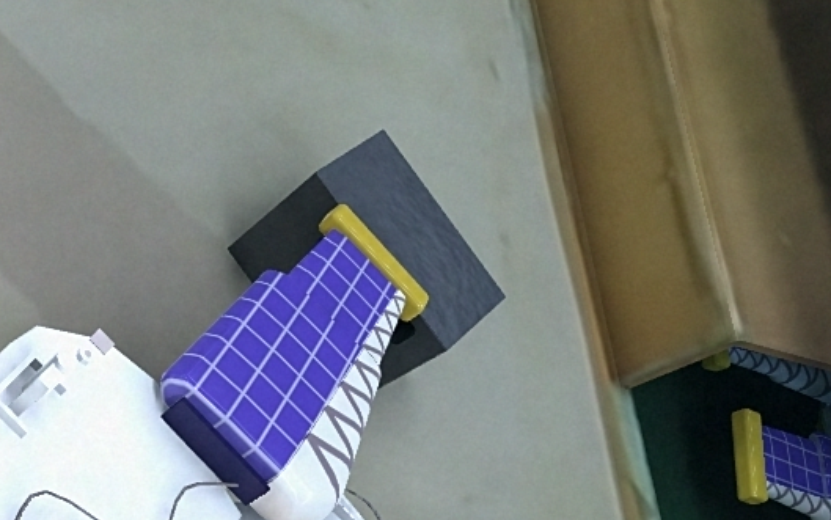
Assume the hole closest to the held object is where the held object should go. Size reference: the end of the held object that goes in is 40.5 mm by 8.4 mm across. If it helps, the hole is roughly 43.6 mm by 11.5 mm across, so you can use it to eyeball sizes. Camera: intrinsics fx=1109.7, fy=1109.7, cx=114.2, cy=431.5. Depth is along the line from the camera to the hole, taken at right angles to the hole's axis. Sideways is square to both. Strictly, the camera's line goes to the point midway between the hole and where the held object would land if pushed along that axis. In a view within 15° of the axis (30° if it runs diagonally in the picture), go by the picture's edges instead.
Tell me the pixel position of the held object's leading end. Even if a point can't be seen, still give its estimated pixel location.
[378, 256]

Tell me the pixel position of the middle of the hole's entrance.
[366, 285]

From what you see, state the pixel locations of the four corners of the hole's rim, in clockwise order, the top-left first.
[315, 239], [337, 222], [418, 332], [394, 347]

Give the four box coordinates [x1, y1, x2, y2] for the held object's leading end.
[325, 199, 432, 310]

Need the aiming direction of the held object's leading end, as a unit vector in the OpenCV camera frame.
[0.43, -0.53, 0.73]

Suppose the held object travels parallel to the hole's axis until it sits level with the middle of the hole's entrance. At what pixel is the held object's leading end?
[391, 246]

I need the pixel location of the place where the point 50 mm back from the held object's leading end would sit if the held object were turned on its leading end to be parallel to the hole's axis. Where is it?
[285, 326]

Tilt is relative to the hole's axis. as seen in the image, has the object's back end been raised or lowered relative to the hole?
it's been lowered.

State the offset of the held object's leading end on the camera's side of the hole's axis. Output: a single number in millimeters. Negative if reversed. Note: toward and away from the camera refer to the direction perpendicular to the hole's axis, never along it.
17.1

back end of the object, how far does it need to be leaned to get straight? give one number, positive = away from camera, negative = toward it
+12°

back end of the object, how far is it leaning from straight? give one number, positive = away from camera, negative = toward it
-12°

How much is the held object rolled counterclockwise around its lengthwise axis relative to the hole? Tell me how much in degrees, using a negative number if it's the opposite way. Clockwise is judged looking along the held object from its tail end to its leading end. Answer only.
1

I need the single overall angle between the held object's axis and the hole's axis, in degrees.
16°
